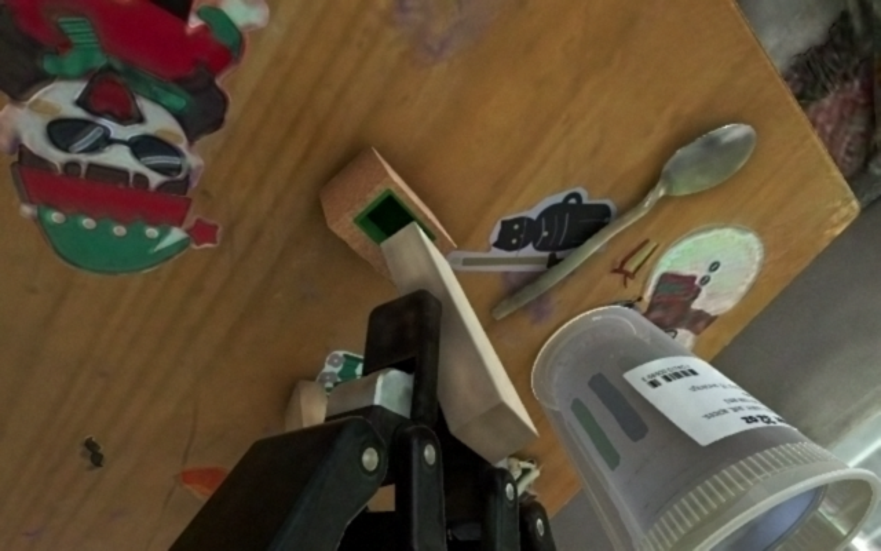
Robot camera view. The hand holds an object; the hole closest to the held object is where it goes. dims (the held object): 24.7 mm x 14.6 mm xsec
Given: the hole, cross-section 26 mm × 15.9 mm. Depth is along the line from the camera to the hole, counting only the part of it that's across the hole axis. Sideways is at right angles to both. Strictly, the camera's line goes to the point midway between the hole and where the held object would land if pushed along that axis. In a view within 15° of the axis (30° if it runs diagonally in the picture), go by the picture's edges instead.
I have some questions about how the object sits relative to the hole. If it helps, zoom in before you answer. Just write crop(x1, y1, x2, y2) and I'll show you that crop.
crop(230, 160, 580, 510)
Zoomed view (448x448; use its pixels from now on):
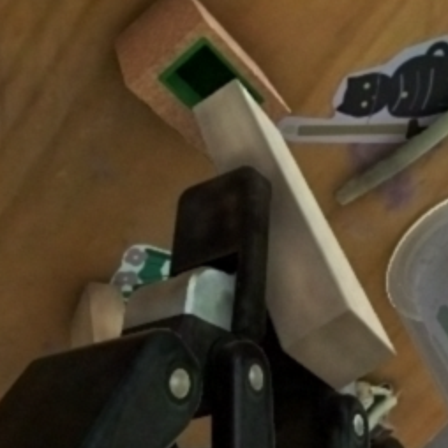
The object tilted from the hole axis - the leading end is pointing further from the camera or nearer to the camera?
nearer
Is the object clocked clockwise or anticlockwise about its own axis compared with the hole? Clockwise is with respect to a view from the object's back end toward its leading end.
clockwise
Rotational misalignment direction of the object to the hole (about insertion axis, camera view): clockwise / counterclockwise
clockwise
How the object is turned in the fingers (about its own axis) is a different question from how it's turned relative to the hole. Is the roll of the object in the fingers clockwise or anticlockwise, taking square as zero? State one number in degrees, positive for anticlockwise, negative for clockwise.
-6
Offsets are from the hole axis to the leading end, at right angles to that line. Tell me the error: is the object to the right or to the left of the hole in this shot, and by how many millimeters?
To the right, 1.9 millimeters
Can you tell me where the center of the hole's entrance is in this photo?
(213, 89)
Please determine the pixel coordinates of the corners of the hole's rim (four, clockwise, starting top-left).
(164, 79), (205, 43), (258, 99), (220, 132)
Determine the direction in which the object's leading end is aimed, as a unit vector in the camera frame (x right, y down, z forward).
[-0.30, -0.62, 0.73]
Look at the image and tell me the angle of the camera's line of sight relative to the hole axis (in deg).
29°
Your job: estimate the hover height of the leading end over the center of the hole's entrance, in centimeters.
2.10 cm
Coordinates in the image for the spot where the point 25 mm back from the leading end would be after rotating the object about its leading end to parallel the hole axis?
(263, 168)
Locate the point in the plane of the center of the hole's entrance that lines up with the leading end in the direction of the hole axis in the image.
(218, 87)
